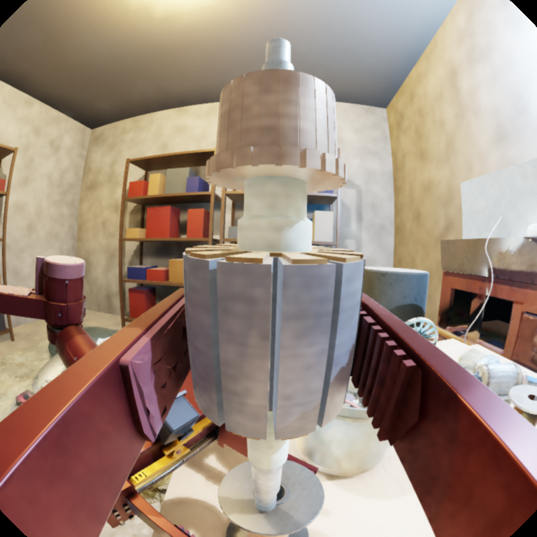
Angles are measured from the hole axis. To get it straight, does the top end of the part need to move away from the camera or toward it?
Away
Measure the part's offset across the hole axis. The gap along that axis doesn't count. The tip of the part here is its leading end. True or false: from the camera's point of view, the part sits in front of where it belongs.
True
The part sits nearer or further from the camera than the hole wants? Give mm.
Nearer, 10 mm.
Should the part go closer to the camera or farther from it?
Farther
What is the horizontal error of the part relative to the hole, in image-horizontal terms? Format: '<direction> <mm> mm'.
left 3 mm
